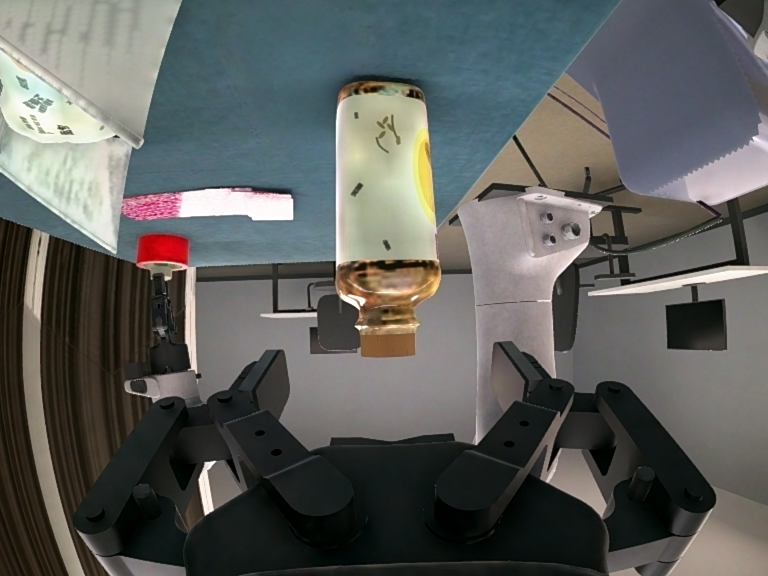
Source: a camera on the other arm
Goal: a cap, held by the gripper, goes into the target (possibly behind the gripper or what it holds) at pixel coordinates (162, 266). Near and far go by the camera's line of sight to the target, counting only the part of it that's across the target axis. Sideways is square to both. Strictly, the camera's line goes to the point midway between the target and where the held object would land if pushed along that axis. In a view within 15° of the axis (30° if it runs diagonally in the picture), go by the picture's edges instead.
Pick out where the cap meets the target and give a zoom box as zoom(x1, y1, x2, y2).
zoom(110, 210, 210, 310)
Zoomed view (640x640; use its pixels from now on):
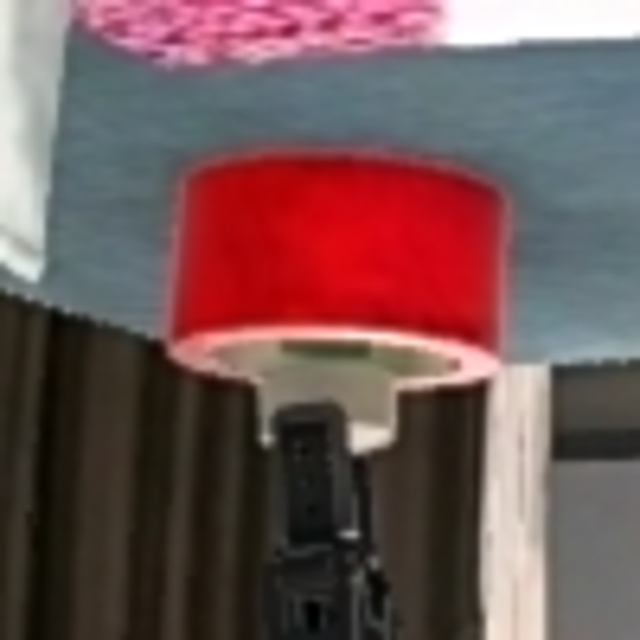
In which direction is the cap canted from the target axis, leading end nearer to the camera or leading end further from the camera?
Further
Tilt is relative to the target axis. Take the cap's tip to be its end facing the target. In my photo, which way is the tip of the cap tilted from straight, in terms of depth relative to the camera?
Away from the camera
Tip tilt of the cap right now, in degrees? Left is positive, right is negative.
+5°
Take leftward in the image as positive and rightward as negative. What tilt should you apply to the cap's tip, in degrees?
-5°
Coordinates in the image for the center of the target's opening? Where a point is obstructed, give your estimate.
(334, 361)
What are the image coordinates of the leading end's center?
(326, 378)
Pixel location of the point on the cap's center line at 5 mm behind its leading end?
(326, 395)
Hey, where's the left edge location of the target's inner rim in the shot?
(207, 355)
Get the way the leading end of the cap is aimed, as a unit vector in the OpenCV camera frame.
[-0.16, -0.98, 0.13]
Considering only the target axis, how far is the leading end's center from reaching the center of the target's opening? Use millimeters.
5 mm
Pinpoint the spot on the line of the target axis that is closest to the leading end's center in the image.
(333, 377)
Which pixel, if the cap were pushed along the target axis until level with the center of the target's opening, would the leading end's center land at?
(327, 362)
